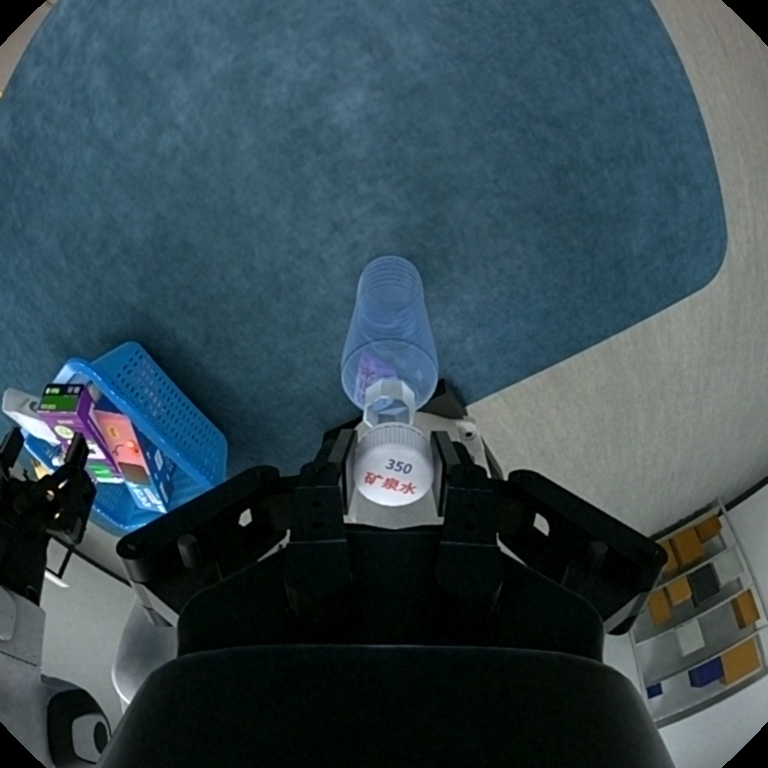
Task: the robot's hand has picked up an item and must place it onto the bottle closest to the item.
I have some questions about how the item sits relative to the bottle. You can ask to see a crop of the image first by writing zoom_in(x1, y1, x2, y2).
zoom_in(290, 300, 480, 490)
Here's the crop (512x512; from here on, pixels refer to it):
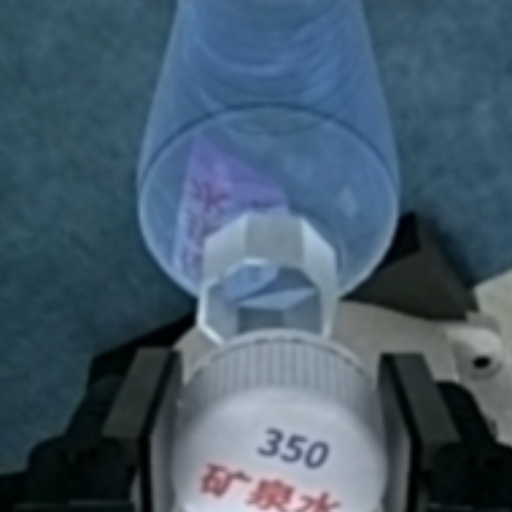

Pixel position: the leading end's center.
x=279, y=414

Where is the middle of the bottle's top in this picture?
x=266, y=311

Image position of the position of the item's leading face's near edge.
x=280, y=327

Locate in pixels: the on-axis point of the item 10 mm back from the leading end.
x=279, y=452

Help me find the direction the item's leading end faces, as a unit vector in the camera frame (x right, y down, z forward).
[0.03, -0.42, 0.91]

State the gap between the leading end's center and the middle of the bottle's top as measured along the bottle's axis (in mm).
29.8

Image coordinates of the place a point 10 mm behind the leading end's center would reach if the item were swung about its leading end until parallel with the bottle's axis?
x=279, y=463

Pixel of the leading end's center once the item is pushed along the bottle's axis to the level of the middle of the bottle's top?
x=279, y=291

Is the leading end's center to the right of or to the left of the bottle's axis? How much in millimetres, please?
2.4 mm right

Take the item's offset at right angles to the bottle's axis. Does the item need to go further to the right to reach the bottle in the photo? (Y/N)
N

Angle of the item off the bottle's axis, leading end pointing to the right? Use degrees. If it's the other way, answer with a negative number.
0

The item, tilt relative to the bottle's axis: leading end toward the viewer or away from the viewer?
Away

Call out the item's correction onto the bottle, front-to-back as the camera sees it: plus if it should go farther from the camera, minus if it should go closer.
+5.2 mm
